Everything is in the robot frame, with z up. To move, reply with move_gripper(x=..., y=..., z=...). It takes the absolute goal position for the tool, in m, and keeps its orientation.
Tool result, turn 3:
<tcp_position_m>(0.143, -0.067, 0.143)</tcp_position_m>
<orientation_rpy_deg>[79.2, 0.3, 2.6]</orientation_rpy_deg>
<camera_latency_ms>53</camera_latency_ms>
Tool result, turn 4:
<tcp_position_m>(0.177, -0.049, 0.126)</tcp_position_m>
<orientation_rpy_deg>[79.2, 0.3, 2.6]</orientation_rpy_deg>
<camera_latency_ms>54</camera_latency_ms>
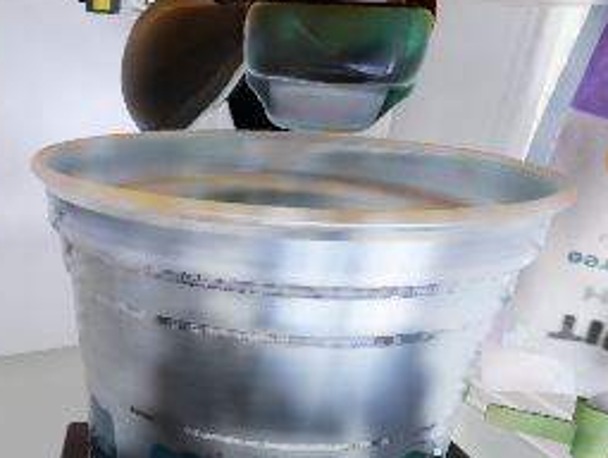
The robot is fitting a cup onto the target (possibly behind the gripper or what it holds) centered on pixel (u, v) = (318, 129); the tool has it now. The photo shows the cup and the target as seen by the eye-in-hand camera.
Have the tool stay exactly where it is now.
move_gripper(x=0.177, y=-0.049, z=0.126)
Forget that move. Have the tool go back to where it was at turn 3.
move_gripper(x=0.143, y=-0.067, z=0.143)
